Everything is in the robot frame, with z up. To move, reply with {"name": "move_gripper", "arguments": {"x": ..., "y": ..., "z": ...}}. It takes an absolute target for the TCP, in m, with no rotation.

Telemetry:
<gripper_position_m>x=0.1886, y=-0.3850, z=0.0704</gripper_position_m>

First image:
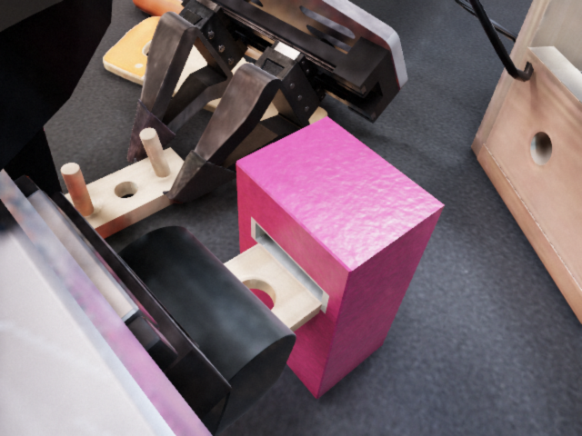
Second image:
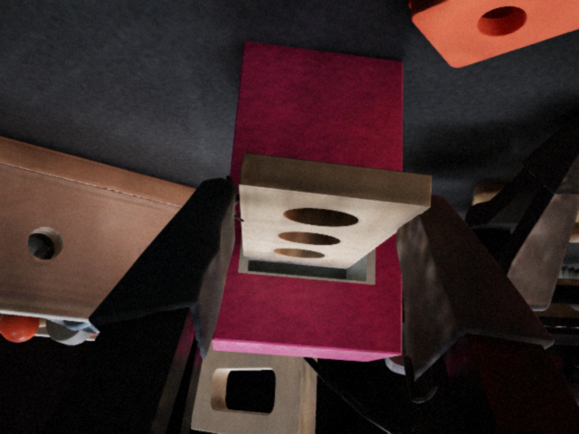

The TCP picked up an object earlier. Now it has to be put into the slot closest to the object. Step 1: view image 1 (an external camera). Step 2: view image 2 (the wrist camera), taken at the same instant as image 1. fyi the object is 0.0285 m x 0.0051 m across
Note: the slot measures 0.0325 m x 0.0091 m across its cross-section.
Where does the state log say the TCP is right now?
x=0.1886, y=-0.3850, z=0.0704

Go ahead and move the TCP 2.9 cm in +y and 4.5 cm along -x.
{"name": "move_gripper", "arguments": {"x": 0.1436, "y": -0.3560, "z": 0.0704}}
